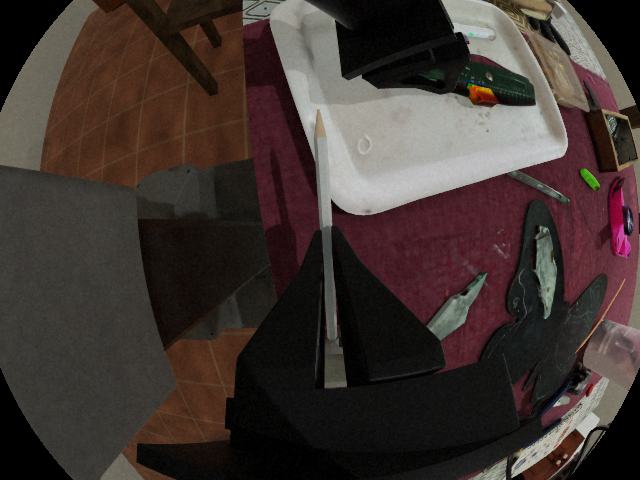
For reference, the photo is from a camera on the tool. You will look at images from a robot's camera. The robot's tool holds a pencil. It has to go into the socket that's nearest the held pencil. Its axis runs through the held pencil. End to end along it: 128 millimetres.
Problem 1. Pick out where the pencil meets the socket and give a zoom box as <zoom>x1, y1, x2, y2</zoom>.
<zoom>270, 260, 370, 360</zoom>
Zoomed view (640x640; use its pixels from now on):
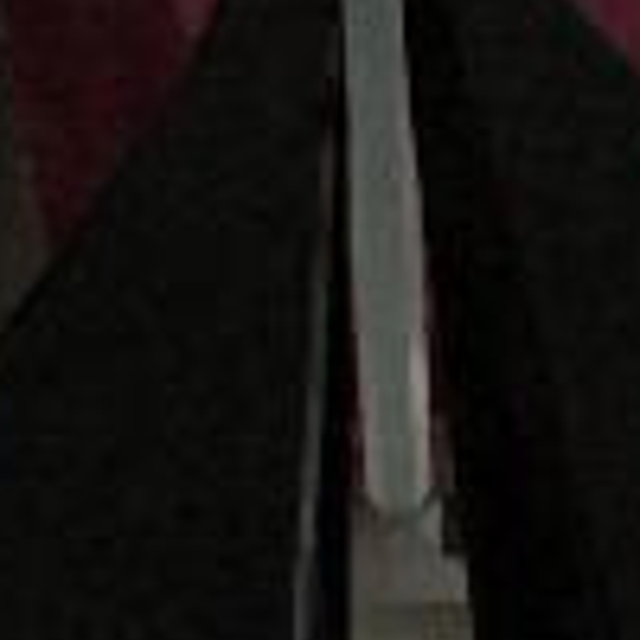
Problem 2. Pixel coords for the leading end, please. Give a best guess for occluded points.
[398, 492]
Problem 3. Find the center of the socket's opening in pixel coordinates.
[471, 524]
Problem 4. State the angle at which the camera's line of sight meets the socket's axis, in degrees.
48
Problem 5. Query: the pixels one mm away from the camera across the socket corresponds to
6.9
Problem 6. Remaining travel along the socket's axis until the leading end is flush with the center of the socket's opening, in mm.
0.6 mm
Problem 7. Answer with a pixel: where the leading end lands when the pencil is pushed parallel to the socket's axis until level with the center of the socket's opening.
[399, 496]
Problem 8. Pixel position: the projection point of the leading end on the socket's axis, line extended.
[471, 520]
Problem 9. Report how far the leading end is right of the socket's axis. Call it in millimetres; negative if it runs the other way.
-7.0
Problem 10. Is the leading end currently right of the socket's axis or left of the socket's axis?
Left
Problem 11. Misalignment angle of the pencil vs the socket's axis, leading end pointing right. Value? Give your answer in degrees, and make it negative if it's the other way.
1
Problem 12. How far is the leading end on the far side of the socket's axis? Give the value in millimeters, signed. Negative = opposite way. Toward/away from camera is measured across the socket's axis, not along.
4.2
